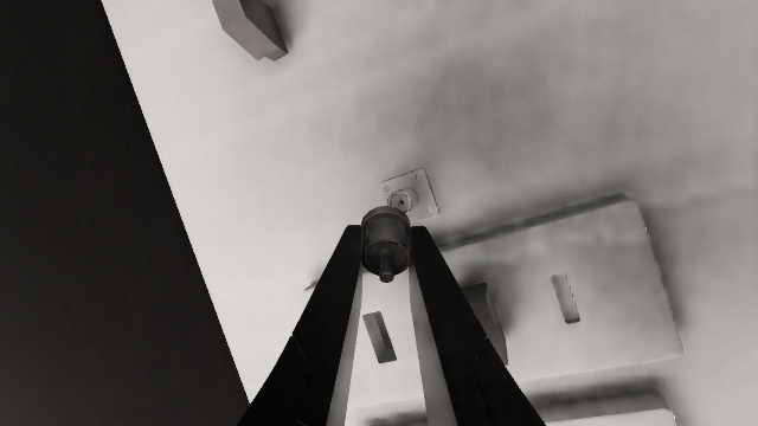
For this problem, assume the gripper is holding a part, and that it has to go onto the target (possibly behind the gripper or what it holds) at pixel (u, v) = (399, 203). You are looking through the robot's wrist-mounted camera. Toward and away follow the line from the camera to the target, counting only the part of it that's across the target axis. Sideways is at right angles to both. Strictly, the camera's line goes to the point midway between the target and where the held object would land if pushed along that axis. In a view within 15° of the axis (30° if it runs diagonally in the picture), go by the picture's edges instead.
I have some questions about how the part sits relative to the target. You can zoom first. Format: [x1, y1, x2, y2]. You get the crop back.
[280, 170, 420, 310]
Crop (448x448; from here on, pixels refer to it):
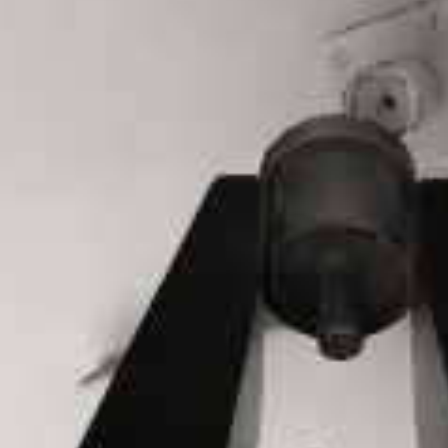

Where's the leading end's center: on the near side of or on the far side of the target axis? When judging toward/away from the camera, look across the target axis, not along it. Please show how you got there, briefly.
Leading end at (337, 176), target at (380, 106)
Gap along the axis ≈ 10.6 mm
Pushed straight on, it lands at (364, 159)
Its miss has a component of 40.6 px to the far side
Scale that way ≈ 9.47 px/mm
Offset = 40.6 / 9.47 = 4.3 mm
Final answer: Far side

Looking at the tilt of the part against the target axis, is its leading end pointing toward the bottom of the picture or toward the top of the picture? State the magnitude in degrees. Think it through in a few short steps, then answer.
Leading end at (337, 176)
20 mm back along its center line: (340, 327)
If it were straight, that would be at (271, 220)
The difference has a component of 129.8 px toward the bottom of the picture
At about 12.73 px/mm, that's 129.8 / 12.73 = 10.2 mm
Its rear end leans asin(10.2 / 20) = 31° that way, so its leading end points toward the top of the picture
Final answer: Up, 31 degrees

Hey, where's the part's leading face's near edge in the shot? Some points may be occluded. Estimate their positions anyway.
(403, 139)

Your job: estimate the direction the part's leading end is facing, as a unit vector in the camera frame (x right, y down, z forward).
[0.00, -0.57, 0.82]
